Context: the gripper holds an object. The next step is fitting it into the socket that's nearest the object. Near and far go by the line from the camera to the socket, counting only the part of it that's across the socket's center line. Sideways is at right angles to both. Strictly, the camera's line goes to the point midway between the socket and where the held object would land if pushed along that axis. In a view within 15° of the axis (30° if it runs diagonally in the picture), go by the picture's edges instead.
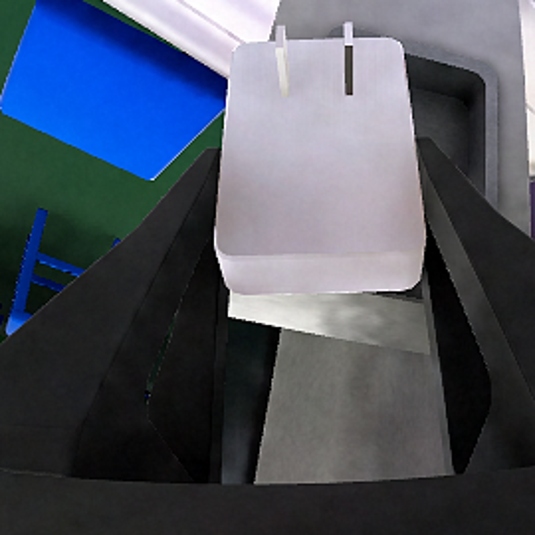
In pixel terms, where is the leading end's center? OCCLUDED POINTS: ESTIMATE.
x=320, y=175

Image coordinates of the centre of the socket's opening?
x=407, y=140

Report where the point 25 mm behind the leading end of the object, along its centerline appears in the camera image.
x=315, y=95

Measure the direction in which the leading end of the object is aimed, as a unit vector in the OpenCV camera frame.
[0.02, 0.53, 0.85]

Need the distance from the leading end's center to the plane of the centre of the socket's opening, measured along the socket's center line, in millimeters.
10.7 mm

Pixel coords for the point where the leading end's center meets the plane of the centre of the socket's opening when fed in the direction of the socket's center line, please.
x=312, y=200

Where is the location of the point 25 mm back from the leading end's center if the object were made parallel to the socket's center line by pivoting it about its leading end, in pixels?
x=345, y=104

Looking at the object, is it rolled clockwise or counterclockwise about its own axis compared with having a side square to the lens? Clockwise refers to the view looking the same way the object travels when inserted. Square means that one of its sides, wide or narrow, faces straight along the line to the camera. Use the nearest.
Clockwise

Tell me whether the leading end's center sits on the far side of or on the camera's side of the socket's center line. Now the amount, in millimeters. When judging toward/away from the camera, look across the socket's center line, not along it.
Camera's side, 26.0 mm

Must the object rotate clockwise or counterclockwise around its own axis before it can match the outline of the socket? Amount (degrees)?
Clockwise, 9°

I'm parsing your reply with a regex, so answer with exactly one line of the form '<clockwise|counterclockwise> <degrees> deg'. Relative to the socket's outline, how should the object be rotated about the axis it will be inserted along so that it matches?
clockwise 9 deg
